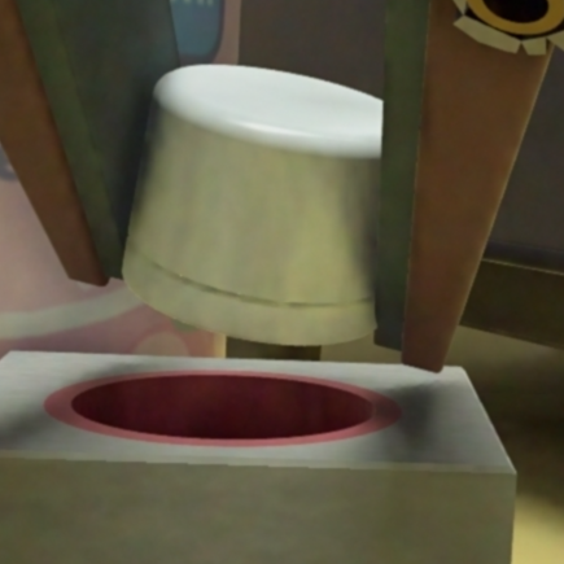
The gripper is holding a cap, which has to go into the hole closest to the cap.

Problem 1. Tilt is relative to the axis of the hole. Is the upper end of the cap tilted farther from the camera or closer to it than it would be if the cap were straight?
closer

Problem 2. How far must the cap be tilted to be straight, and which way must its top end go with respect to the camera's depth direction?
12 degrees, top end away from the camera

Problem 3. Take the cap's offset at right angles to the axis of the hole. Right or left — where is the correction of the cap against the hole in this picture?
Left

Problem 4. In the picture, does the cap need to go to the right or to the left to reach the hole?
It needs to go to the left.

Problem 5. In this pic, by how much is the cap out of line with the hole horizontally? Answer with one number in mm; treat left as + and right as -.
-3 mm

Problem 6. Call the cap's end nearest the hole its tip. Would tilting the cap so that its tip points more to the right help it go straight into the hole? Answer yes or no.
yes

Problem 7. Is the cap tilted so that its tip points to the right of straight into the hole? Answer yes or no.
no
